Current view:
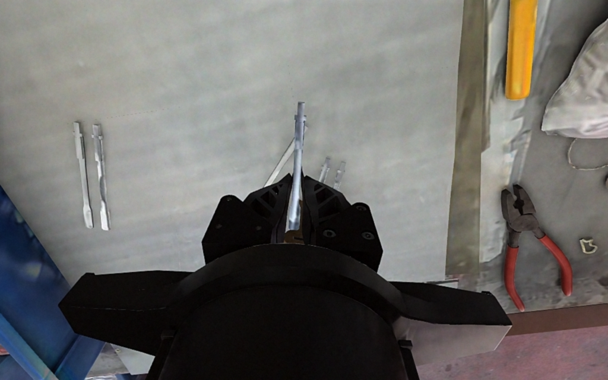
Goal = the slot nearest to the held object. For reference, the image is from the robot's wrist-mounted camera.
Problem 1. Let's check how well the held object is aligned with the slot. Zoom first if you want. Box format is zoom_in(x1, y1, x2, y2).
zoom_in(250, 170, 350, 270)
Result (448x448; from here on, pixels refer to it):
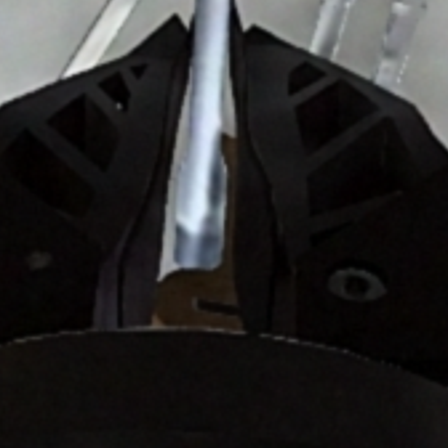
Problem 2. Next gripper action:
Swing the held object's rear end 8° right and 6° farther from the camera, pivoting on its leading end. Move the held object 0.0062 m right and 0.0043 m closer to the camera. Then push it straight in.
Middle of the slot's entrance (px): (225, 309)
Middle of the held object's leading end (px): (197, 267)
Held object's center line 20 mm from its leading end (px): (203, 168)
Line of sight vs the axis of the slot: 55°
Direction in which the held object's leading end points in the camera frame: [-0.06, 0.85, 0.53]
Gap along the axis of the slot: 0.0036 m
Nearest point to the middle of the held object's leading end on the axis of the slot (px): (230, 291)
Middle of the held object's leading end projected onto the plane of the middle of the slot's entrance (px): (192, 285)
